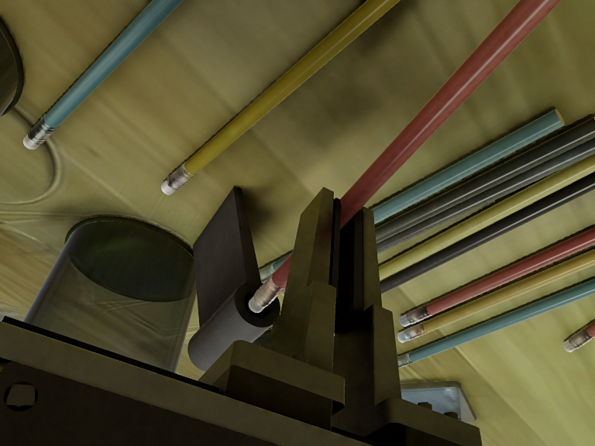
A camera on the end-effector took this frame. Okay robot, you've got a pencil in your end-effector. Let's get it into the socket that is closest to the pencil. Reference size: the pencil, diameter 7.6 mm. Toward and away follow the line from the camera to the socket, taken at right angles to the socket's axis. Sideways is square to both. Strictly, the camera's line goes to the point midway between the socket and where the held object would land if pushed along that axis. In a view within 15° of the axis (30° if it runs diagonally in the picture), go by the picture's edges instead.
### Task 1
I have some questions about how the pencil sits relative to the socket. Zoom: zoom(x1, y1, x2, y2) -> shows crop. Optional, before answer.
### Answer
zoom(210, 250, 310, 350)
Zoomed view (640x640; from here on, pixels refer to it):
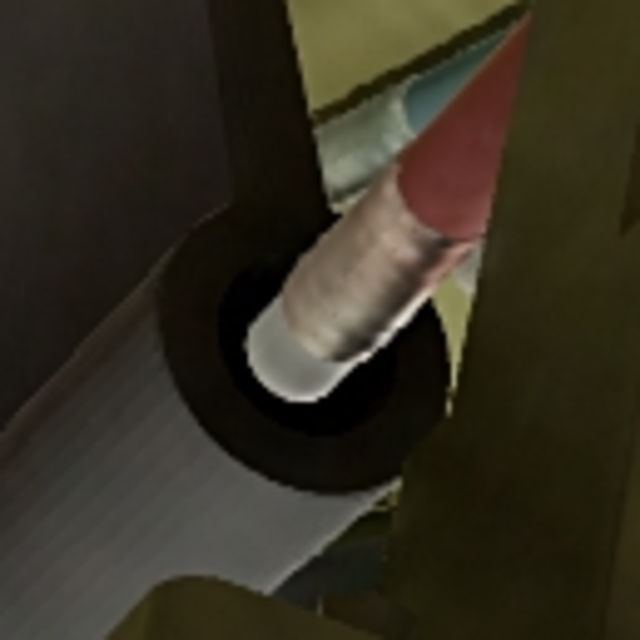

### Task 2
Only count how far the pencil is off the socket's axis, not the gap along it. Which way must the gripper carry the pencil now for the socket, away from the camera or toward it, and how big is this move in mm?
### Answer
Away from the camera, 4.3 mm.

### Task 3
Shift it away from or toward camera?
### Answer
Away

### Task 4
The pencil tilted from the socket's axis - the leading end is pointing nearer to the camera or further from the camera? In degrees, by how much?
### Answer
nearer, 3 degrees

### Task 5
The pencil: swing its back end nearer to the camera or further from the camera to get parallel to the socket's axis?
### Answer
nearer

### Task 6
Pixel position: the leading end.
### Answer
(286, 361)

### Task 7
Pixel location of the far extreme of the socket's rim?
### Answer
(366, 287)

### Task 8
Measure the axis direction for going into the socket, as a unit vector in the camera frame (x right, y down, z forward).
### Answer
[-0.48, 0.52, 0.71]

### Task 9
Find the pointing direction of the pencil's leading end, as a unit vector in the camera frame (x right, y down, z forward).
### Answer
[-0.49, 0.57, 0.66]

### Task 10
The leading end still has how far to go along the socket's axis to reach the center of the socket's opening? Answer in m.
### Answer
0.0027 m

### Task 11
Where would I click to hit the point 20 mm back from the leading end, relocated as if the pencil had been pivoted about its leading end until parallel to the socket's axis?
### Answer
(425, 229)

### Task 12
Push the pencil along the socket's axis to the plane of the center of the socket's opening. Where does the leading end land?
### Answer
(269, 378)
